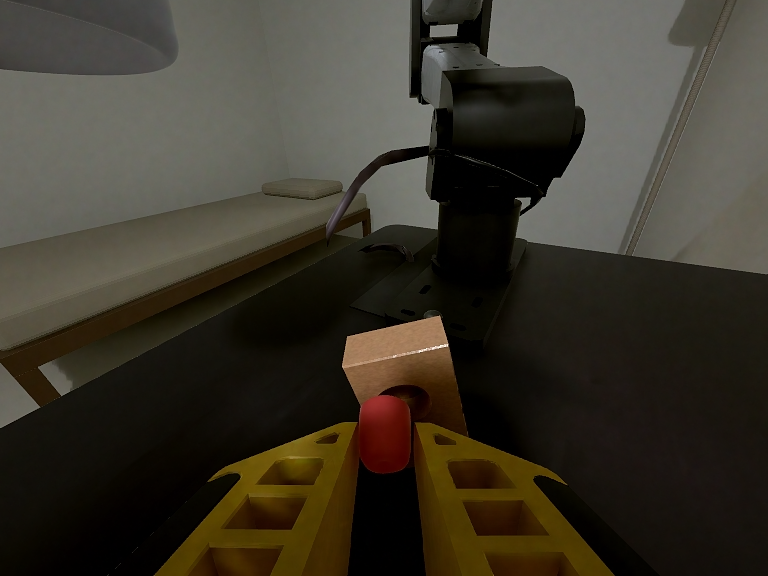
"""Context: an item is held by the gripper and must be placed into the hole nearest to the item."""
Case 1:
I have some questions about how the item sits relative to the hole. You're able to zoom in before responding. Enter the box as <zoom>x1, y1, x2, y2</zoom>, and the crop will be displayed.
<zoom>270, 310, 450, 490</zoom>
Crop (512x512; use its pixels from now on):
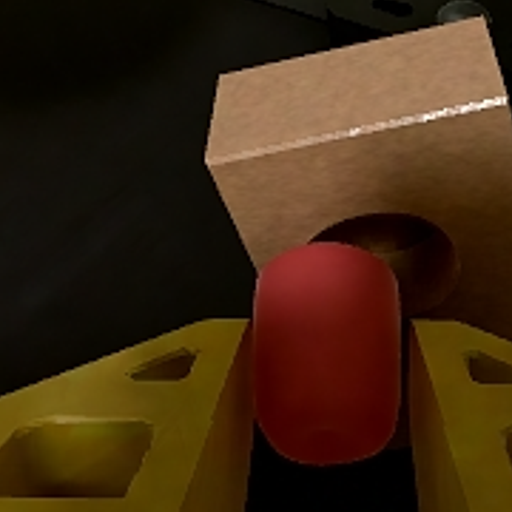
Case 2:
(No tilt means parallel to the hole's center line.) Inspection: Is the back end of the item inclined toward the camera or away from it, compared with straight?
The back end is inclined 3.5° away from the camera.
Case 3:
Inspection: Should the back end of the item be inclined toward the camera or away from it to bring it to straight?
The back end should be inclined 3.5° toward the camera.
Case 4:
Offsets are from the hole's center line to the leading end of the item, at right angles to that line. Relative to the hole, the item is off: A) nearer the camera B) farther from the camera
A
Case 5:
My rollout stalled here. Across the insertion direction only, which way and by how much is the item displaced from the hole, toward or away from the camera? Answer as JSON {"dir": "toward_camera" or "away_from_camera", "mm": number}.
{"dir": "toward_camera", "mm": 1.9}
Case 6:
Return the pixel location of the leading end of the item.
(327, 284)
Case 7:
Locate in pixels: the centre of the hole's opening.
(380, 269)
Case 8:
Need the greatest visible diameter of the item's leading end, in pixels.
141 px
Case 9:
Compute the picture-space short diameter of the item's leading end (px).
87 px
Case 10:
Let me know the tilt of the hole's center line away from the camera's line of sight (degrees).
50.9°
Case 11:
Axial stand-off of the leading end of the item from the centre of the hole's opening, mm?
3.4 mm
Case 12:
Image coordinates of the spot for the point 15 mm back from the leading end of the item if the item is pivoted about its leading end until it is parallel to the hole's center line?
(327, 415)
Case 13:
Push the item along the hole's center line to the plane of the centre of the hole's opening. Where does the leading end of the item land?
(327, 259)
